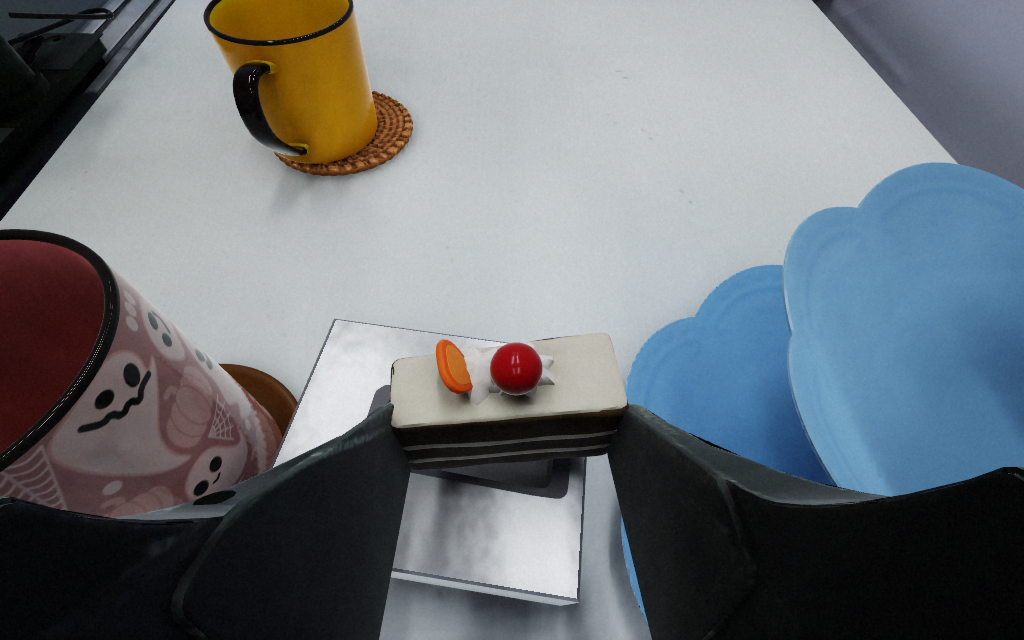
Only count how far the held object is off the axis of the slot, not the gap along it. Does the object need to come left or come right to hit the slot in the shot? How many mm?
Left, 14.3 mm
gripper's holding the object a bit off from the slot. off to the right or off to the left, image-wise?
to the right
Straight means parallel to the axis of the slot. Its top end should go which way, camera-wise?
Toward the camera.
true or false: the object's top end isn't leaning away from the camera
false
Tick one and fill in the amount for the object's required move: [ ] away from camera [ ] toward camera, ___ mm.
Away from camera, 6.5 mm
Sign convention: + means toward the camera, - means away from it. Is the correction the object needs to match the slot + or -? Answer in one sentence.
The correction is -.
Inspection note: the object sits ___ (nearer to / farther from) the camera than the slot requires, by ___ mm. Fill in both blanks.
Nearer to, 6.5 mm
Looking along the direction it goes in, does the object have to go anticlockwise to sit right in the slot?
No
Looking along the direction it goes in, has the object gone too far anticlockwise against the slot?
Yes
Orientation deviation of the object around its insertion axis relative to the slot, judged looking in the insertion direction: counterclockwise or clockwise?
counterclockwise
